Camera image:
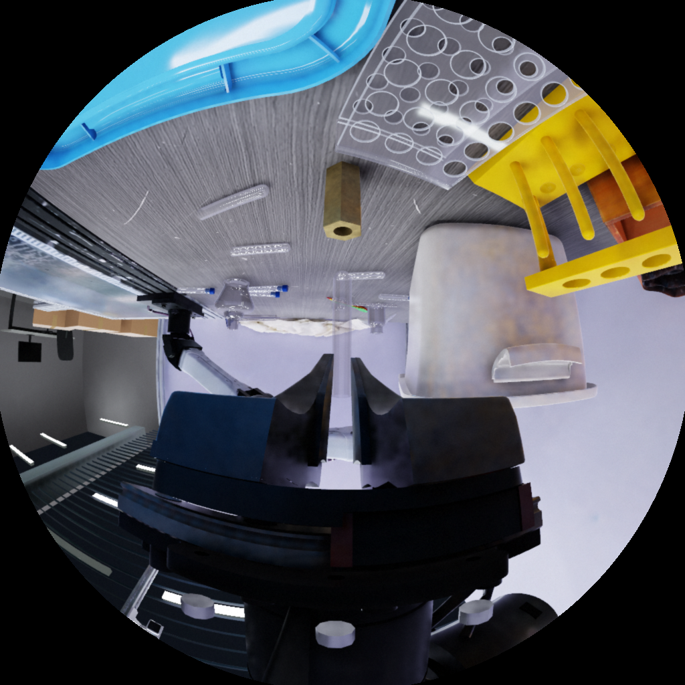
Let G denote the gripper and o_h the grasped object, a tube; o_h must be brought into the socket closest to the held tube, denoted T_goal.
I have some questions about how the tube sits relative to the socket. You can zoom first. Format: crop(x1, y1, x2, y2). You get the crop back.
crop(250, 190, 410, 350)
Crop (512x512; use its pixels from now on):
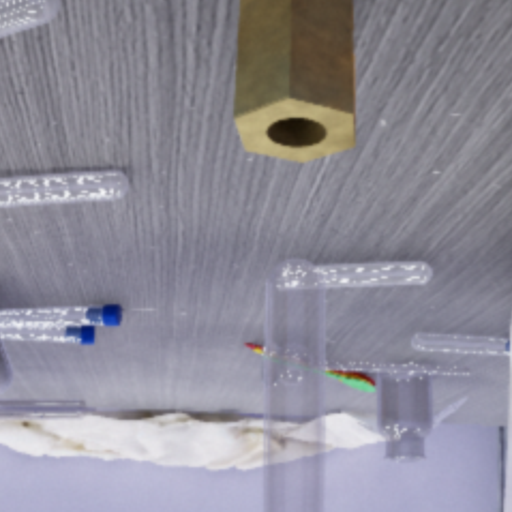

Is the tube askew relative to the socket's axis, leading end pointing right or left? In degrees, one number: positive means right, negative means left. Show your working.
Leading end at (295, 259)
30 mm back along its center line: (294, 410)
If it were straight, that would be at (293, 408)
The difference has a component of 0.5 px right
At about 5.25 px/mm, that's 0.5 / 5.25 = 0.1 mm
Its tail end leans asin(0.1 / 30) = 0° that way
Final answer: 0

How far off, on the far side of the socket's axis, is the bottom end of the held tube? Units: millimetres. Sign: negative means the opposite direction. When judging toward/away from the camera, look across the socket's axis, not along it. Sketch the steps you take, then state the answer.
Leading end at (295, 259), socket at (296, 132)
Gap along the axis ≈ 29.0 mm
Pushed straight in, it lands at (297, 134)
Its miss has a component of 1.1 px farther from the camera
Scale that way ≈ 2.33 px/mm
Offset = 1.1 / 2.33 = 0.5 mm
Final answer: +0.5

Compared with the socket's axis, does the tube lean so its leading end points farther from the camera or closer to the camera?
closer
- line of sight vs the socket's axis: 60 degrees
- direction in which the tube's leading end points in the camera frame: [0.01, -1.00, 0.00]
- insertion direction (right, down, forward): [0.01, -1.00, 0.07]
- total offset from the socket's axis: 0.5 mm
